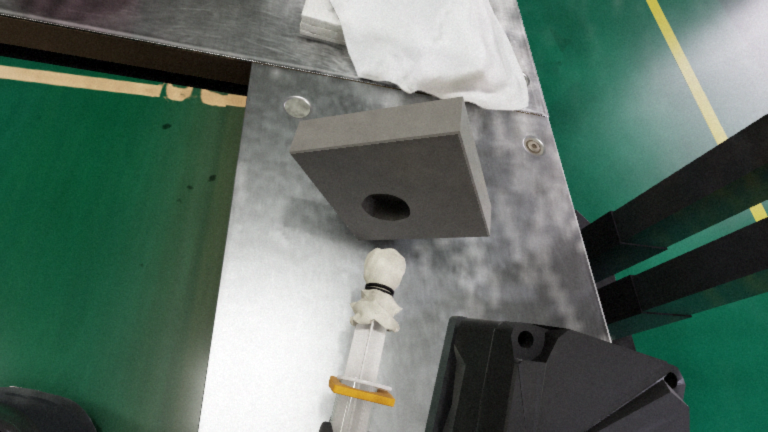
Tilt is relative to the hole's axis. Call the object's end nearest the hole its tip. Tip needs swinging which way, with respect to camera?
Away from the camera.
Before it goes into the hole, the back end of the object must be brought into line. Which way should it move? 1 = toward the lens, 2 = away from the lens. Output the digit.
1
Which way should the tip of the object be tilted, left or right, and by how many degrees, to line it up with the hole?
Left, 2 degrees
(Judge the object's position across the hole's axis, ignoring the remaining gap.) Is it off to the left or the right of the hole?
right
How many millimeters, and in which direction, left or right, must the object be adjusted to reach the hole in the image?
5 mm, left
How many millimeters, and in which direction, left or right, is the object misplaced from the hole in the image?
5 mm, right
